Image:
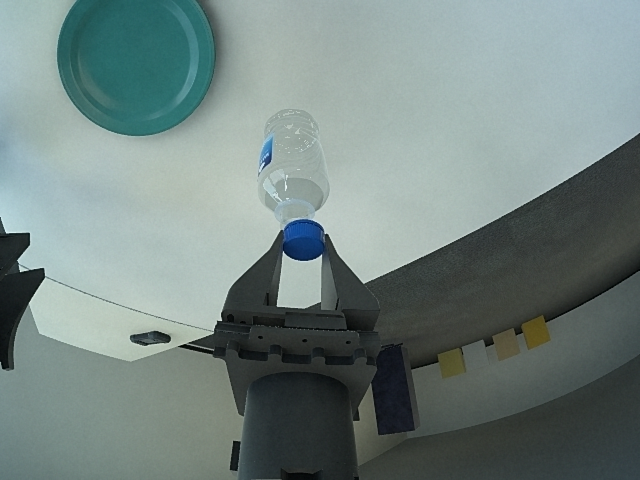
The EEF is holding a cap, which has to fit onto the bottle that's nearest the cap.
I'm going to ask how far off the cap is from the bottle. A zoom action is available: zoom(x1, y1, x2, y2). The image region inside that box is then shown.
zoom(250, 170, 350, 270)
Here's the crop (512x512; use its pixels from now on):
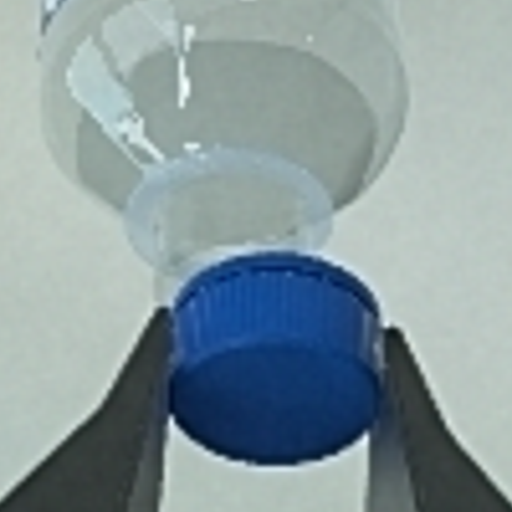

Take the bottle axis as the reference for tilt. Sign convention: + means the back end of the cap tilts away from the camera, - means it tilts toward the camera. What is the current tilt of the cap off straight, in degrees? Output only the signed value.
-5

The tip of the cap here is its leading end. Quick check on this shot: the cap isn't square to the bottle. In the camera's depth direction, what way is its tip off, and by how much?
Away from the camera, 5°

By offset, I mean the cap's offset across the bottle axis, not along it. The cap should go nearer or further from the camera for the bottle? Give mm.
Further, 2.6 mm.

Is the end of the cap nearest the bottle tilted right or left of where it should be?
right

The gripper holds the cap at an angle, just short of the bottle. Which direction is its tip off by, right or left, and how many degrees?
Right, 4 degrees

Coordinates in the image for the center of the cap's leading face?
(275, 323)

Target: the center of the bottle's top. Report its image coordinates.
(233, 288)

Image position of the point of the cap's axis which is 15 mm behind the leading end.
(274, 407)

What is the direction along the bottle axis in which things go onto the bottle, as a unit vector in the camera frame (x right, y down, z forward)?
[-0.09, -0.82, 0.56]

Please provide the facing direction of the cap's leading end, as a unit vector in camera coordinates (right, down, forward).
[-0.03, -0.78, 0.63]

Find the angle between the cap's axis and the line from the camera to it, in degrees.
50 deg

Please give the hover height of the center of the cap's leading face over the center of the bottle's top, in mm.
8.6 mm

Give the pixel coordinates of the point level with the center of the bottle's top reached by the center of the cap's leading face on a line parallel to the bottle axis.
(272, 275)

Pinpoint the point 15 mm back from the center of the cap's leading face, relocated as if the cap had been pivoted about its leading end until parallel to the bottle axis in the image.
(282, 412)
